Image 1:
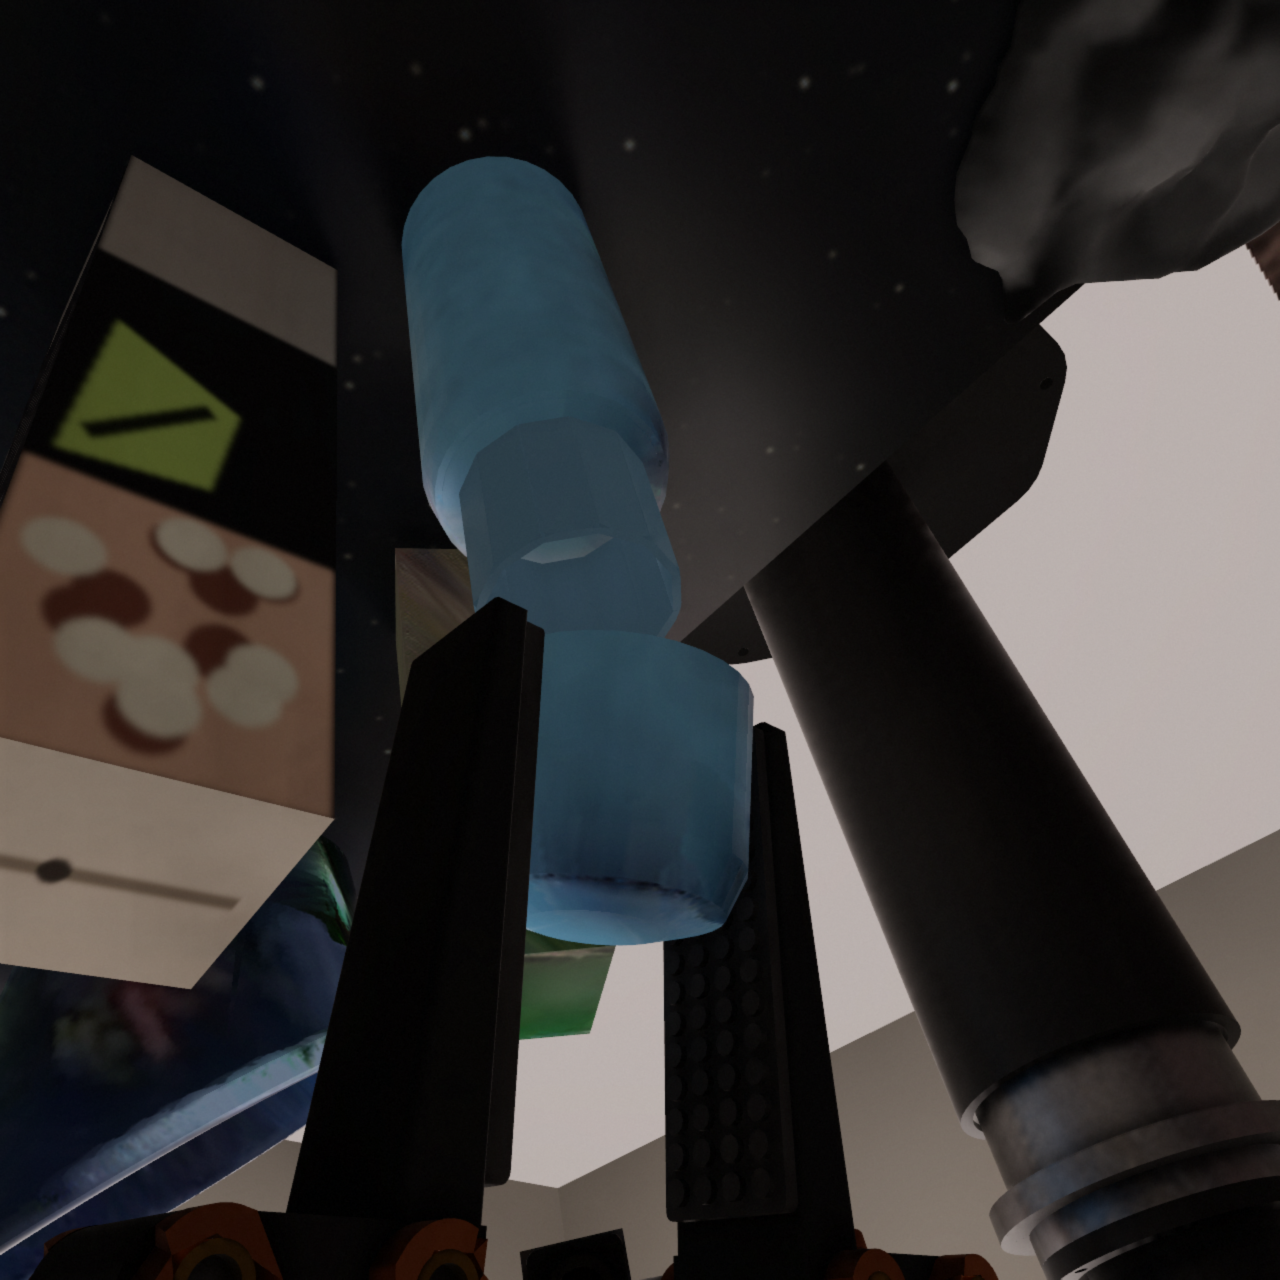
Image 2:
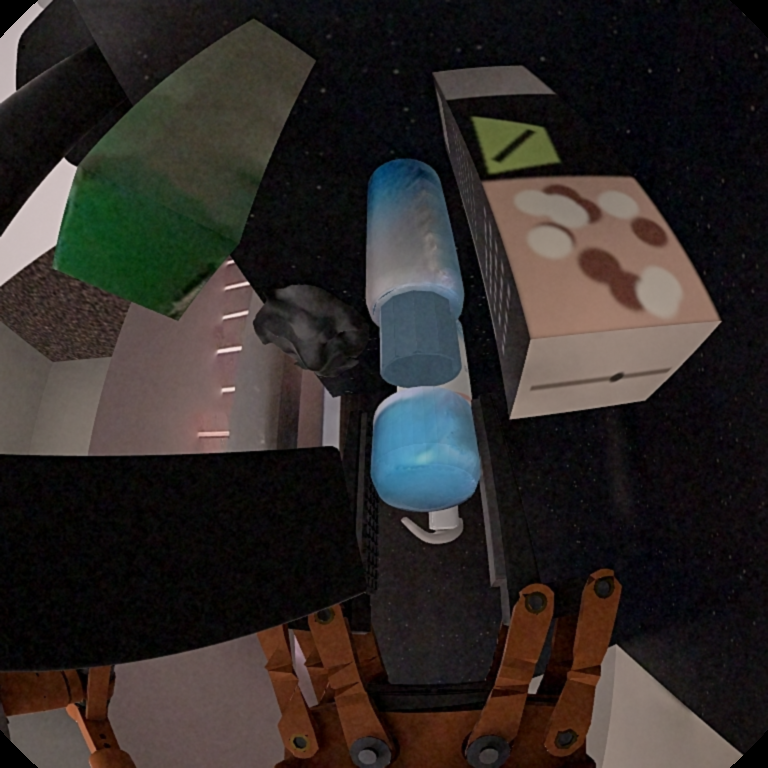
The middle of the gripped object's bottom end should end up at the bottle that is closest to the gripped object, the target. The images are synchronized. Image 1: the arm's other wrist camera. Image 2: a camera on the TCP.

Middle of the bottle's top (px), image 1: (581, 610)
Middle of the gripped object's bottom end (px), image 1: (616, 697)
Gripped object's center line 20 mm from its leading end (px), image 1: (603, 833)
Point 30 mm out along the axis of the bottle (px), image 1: (616, 760)
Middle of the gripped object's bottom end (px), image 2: (423, 422)
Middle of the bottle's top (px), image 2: (420, 372)
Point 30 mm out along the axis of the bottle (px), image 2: (425, 445)
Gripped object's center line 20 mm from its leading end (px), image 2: (425, 465)
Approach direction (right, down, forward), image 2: [-0.02, -0.91, 0.41]
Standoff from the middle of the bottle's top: 0.0202 m
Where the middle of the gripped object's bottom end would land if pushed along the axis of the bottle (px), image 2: (420, 375)
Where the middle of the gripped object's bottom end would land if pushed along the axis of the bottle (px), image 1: (592, 601)

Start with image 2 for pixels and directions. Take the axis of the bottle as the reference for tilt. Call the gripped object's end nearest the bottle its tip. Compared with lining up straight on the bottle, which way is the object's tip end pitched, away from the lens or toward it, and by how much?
Away from the lens, 22°

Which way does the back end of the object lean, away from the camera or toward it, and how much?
Toward the camera, 22 degrees.

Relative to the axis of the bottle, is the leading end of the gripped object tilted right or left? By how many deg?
0°

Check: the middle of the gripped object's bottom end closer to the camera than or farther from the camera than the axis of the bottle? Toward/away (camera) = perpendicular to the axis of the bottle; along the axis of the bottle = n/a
Farther

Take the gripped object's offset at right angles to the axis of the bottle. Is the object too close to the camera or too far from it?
Too far
